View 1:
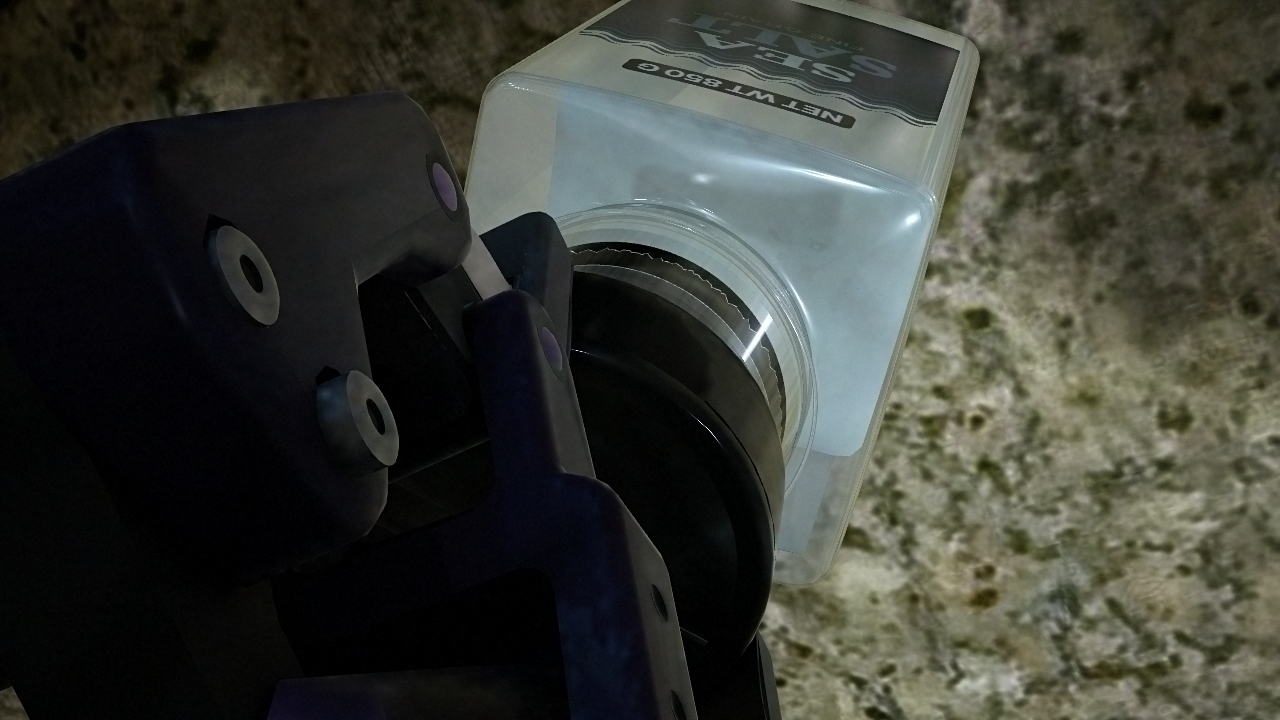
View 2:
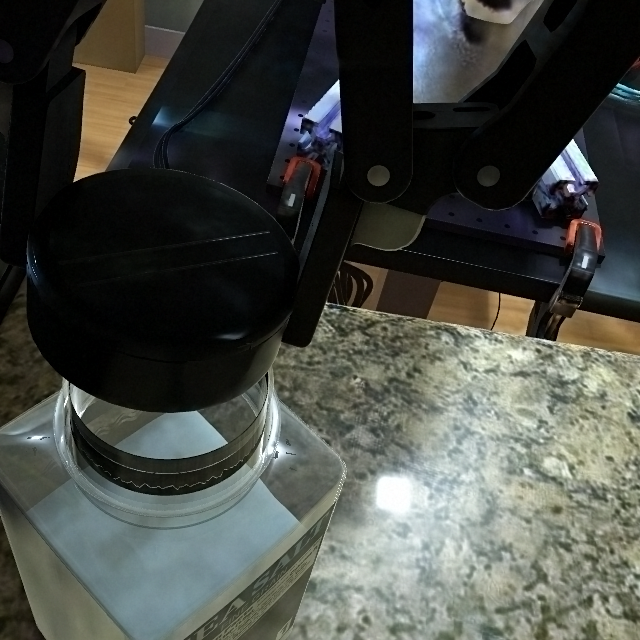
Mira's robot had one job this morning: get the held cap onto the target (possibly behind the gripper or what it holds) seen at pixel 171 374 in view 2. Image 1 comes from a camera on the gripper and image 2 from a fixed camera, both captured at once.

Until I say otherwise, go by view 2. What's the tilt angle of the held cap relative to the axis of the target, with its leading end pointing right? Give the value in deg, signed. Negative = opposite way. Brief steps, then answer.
Leading end at (159, 312)
10 mm back along its center line: (165, 280)
If it were straight, that would be at (159, 281)
The difference has a component of 6.0 px right
At about 4.85 px/mm, that's 6.0 / 4.85 = 1.2 mm
Its tail end leans asin(1.2 / 10) = 7° that way, so its leading end points left
Final answer: -7
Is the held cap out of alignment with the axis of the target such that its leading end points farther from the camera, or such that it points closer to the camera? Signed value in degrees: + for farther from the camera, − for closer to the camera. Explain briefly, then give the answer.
Leading end at (159, 312)
10 mm back along its center line: (165, 280)
If it were straight, that would be at (159, 281)
The difference has a component of 0.6 px farther from the camera
At about 3.4 px/mm, that's 0.6 / 3.4 = 0.2 mm
Its tail end leans asin(0.2 / 10) = 1° that way, so its leading end points closer to the camera
Final answer: -1
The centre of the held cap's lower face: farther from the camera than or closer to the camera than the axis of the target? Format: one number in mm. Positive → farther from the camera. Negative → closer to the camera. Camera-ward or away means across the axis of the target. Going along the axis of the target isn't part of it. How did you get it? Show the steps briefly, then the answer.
View 2: leading end at (159, 312), target at (171, 374)
View 1: leading end at (568, 465), target at (598, 438)
Let g be the gap along the axis, d the offset away from view 2's camera, and s the offset to the right in view 2
s ≈ -2.6 mm
In view 2 it looks 13.5 mm out along the axis: 0.61 g + 0.79 d + 0.01 s = 13.5
In view 1 it looks 4.9 mm out along the axis: 0.5 g - 0.81 d + 0.3 s = 4.9
Solving: g = 17.4 mm, d = 3.7 mm
Final answer: +3.7
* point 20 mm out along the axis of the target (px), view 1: (554, 503)
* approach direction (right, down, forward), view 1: [0.25, -0.37, 0.90]
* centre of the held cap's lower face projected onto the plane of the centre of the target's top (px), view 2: (160, 362)
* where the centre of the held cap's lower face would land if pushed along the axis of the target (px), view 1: (605, 410)
